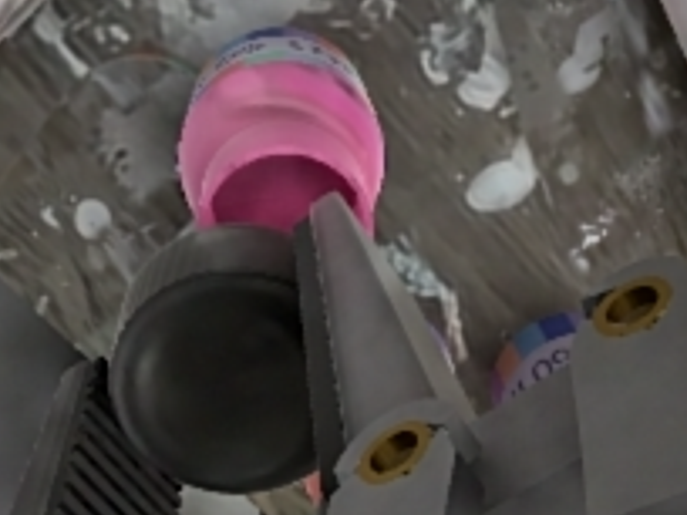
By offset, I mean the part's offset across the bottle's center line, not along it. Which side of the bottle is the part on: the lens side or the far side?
the far side
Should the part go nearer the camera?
Yes
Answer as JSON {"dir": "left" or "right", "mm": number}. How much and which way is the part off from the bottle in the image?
{"dir": "left", "mm": 6.9}
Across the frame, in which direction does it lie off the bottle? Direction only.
left
